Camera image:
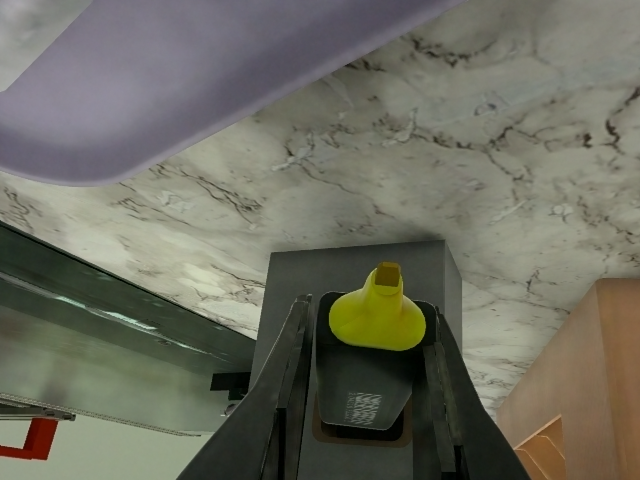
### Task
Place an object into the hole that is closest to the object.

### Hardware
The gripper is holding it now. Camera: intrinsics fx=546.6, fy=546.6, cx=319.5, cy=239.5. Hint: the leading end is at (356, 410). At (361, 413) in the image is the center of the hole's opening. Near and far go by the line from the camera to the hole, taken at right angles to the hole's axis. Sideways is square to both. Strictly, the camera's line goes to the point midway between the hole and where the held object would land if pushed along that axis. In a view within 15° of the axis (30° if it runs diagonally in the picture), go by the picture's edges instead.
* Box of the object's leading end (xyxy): [320, 390, 391, 431]
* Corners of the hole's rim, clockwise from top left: (324, 387), (404, 390), (402, 442), (319, 436)
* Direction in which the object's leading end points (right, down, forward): [-0.01, 0.54, 0.84]
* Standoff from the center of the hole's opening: 6.0 mm
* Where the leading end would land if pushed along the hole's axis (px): (361, 413)
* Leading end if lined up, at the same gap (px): (356, 410)

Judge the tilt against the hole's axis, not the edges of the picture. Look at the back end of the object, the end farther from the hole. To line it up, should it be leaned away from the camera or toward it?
Away

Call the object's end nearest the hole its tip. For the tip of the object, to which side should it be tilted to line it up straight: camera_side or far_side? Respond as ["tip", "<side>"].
["tip", "camera_side"]

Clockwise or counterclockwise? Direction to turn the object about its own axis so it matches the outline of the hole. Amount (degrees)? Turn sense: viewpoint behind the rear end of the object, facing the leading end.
1 degree clockwise
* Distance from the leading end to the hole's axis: 0.1 mm
